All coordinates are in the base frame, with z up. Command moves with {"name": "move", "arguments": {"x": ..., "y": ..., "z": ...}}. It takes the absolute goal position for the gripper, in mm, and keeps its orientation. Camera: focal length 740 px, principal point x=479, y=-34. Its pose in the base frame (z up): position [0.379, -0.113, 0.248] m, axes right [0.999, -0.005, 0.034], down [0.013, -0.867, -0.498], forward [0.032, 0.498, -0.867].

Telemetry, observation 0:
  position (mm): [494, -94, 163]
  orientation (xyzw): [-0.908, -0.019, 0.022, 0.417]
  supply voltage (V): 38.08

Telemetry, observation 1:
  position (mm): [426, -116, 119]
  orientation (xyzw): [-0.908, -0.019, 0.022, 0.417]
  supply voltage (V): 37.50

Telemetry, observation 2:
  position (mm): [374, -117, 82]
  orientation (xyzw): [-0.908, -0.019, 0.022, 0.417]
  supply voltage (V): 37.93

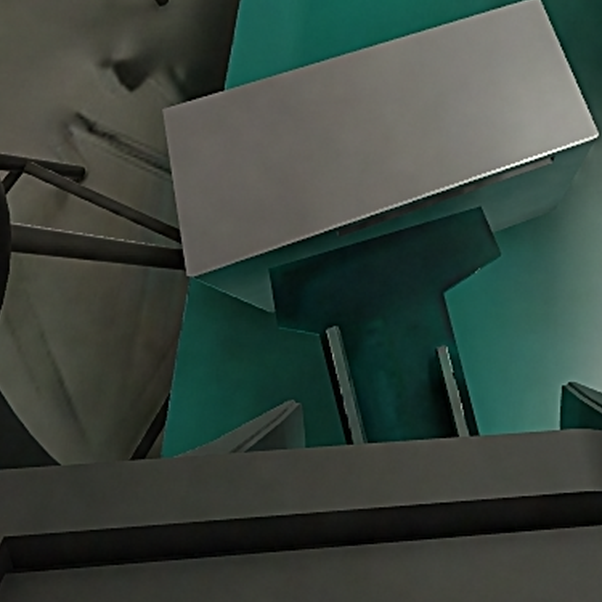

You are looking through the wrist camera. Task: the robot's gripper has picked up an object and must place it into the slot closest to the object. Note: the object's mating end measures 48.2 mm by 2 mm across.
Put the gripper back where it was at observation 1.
{"name": "move", "arguments": {"x": 426, "y": -116, "z": 119}}
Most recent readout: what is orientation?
[-0.908, -0.019, 0.022, 0.417]
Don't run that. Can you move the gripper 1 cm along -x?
{"name": "move", "arguments": {"x": 364, "y": -117, "z": 82}}
